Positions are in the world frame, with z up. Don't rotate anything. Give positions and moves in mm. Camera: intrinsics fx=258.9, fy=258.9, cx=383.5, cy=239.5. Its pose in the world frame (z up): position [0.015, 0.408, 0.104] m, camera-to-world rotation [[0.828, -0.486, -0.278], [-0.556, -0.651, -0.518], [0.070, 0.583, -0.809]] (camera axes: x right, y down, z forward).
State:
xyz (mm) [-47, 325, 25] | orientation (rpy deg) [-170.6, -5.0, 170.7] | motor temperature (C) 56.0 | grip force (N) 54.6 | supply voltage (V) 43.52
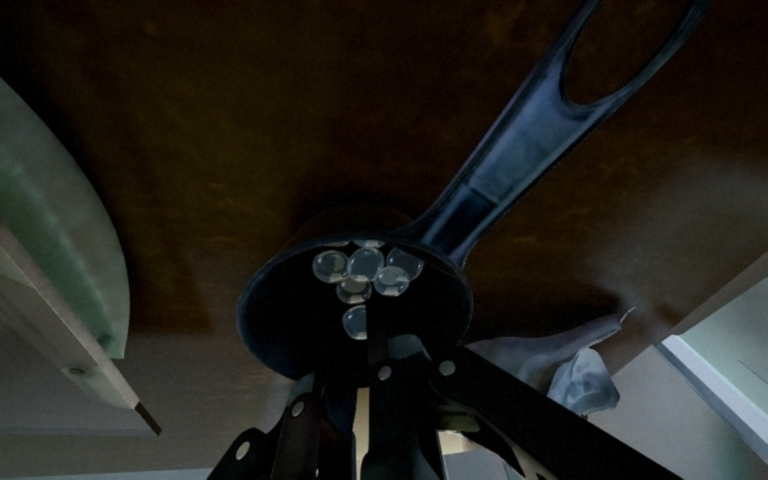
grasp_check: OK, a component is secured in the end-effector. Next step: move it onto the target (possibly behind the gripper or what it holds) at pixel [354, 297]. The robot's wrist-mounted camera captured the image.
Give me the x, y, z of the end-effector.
[-47, 325, 25]
